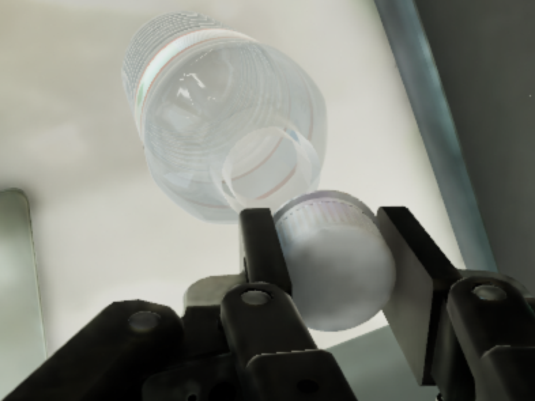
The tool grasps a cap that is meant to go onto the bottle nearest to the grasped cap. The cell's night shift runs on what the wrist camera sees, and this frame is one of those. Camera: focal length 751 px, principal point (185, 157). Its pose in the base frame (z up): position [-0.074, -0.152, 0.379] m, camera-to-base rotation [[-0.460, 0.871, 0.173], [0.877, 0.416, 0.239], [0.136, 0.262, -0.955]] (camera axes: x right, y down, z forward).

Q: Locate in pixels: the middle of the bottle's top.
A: (271, 176)

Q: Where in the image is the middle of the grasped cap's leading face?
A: (320, 245)

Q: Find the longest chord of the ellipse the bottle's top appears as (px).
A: 84 px

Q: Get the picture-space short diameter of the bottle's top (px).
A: 77 px

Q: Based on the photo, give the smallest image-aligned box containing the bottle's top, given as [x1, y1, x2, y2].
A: [230, 135, 312, 215]

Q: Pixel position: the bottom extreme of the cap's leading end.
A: (317, 298)

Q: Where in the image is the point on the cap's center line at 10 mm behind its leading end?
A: (329, 266)

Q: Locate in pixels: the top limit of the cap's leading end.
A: (324, 188)

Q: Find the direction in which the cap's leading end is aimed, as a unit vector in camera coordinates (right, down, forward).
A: [-0.01, -0.34, 0.94]

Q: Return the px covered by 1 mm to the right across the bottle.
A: 3.7

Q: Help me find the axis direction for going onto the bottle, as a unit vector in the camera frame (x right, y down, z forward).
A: [-0.14, -0.26, 0.96]

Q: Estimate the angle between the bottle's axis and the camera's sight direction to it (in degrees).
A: 22 degrees

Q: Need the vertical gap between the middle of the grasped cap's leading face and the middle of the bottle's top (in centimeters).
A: 3.35 cm

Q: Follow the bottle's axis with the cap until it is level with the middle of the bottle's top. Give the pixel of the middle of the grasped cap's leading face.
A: (282, 198)

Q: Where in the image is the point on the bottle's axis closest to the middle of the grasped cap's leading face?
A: (308, 219)

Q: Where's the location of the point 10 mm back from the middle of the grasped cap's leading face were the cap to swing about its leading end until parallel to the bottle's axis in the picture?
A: (335, 262)

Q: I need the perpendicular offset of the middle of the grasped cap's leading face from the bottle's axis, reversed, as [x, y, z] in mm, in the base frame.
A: [-4.2, -5.7, 0.0]

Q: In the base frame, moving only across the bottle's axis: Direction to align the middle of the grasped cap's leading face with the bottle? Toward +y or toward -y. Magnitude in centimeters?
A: -y, 0.57 cm

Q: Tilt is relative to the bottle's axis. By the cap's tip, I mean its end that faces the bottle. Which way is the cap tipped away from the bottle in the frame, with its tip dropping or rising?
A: rising

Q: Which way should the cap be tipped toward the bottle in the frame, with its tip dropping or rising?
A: dropping

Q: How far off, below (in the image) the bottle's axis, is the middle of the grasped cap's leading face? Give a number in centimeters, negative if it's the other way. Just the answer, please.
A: 0.64

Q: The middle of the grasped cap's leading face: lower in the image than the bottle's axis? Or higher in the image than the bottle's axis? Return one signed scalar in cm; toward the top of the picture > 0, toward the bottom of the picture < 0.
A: -0.64

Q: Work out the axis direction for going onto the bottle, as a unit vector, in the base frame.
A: [0.00, 0.00, -1.00]

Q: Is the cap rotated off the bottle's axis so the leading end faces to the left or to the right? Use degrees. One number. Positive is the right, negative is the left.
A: 7

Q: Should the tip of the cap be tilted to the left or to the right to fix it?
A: The tip should be tilted to the left.
